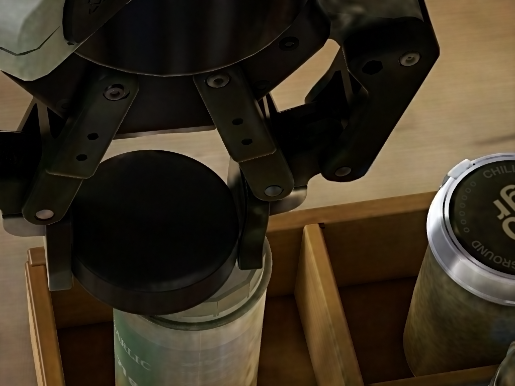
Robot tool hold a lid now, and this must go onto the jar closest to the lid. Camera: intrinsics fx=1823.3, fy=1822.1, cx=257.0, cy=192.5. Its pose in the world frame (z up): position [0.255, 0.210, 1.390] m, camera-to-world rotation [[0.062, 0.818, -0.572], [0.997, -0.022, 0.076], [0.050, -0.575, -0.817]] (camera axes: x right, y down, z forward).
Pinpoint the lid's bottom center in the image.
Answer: (151, 242)
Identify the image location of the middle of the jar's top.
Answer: (191, 240)
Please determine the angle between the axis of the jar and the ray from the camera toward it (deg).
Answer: 34
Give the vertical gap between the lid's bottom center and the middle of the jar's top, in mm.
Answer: 6
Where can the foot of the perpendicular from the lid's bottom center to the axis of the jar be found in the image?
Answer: (191, 229)
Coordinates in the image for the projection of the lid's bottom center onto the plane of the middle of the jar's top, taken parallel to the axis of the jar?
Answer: (151, 253)
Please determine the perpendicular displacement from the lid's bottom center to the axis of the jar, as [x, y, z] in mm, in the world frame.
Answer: [-4.3, 11.7, 0.0]
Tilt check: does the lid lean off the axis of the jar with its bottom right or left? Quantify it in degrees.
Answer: 1° left
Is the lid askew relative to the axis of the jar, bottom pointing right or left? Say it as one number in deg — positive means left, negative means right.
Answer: 1
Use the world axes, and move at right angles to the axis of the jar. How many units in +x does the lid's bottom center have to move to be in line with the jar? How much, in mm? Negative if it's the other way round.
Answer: -4
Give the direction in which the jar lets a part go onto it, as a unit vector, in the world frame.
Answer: [0.00, 0.00, -1.00]
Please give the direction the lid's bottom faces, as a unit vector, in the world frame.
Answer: [0.02, -0.02, -1.00]
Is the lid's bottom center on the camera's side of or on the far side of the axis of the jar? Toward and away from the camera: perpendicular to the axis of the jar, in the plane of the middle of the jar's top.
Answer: Camera's side
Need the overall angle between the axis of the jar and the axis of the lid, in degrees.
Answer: 2
